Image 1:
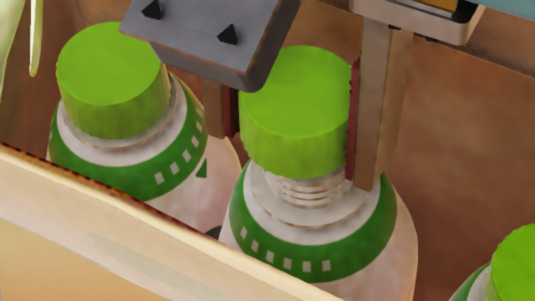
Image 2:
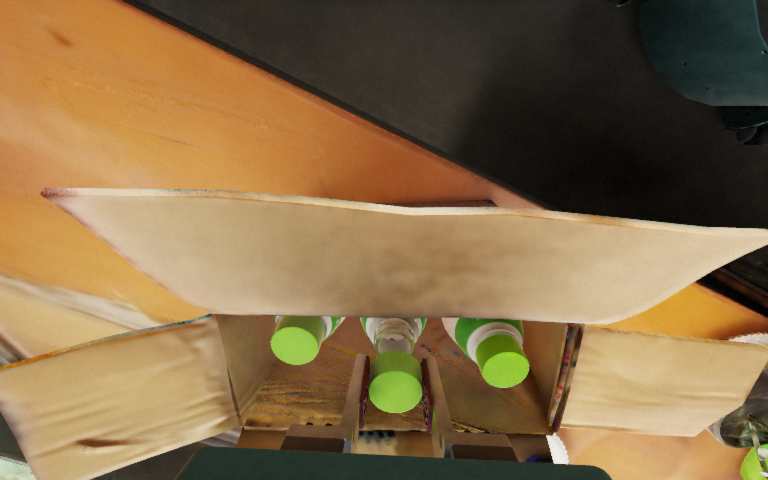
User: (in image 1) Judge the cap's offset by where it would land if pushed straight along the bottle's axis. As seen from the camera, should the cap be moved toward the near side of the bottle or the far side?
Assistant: far

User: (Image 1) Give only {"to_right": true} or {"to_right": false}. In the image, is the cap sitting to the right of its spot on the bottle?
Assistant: {"to_right": false}

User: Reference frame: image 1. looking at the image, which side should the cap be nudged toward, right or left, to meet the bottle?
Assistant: right

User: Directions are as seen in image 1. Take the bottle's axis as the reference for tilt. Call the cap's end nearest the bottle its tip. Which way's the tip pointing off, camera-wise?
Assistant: Toward the camera.

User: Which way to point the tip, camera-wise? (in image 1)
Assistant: Away from the camera.

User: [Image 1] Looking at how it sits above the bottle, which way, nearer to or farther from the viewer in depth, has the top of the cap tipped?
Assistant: Away from the viewer
